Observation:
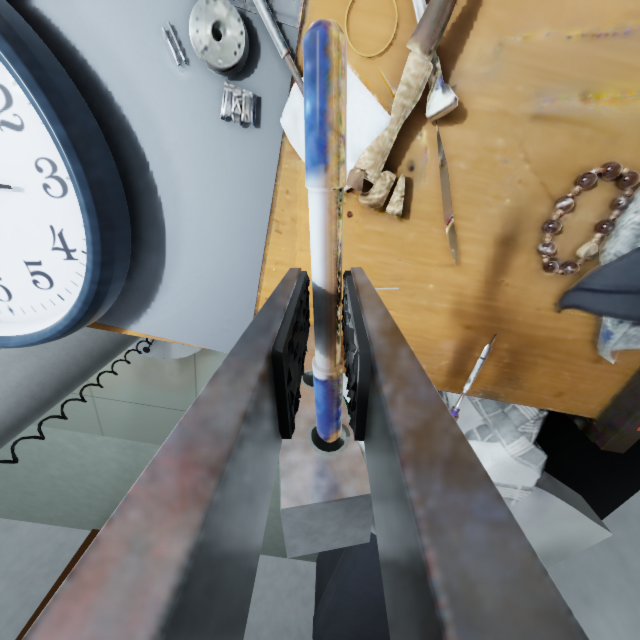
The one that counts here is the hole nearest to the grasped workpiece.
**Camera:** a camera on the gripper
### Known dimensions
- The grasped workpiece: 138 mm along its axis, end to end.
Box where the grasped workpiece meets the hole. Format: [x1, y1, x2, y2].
[270, 340, 430, 500]
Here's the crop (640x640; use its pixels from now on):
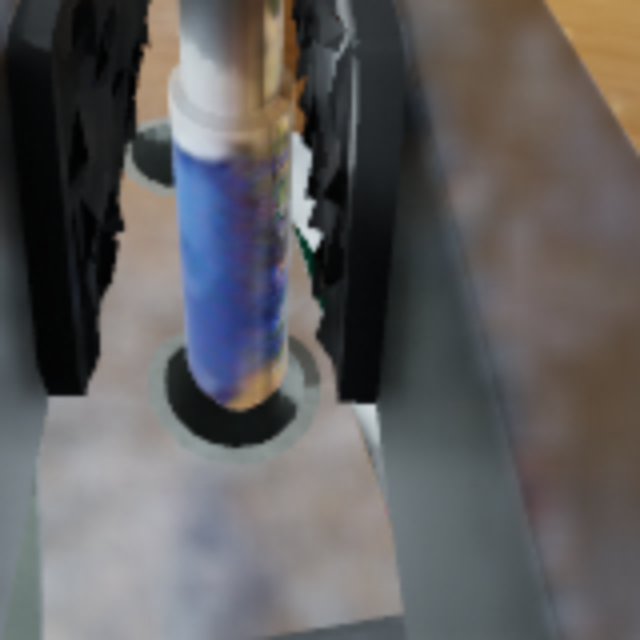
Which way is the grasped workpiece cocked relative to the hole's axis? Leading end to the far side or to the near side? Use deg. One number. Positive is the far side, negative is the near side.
4.9
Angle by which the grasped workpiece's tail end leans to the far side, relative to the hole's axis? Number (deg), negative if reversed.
-4.9
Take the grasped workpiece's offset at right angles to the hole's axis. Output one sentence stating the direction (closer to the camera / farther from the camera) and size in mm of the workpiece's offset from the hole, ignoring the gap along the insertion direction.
The workpiece is 3 mm closer to the camera.
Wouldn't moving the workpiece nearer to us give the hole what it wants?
No
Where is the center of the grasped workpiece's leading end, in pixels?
[236, 380]
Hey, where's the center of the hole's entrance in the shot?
[232, 382]
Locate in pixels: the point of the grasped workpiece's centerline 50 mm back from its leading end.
[233, 56]
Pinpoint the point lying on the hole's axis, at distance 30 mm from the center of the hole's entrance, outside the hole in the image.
[231, 198]
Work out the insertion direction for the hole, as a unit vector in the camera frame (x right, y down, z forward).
[0.02, 0.89, 0.45]
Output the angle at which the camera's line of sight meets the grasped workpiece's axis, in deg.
34.8 degrees
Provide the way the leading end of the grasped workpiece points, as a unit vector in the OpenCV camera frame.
[0.03, 0.85, 0.52]
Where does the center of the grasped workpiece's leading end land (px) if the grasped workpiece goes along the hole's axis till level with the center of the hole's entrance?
[236, 406]
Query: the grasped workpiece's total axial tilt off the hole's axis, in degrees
5.0 degrees
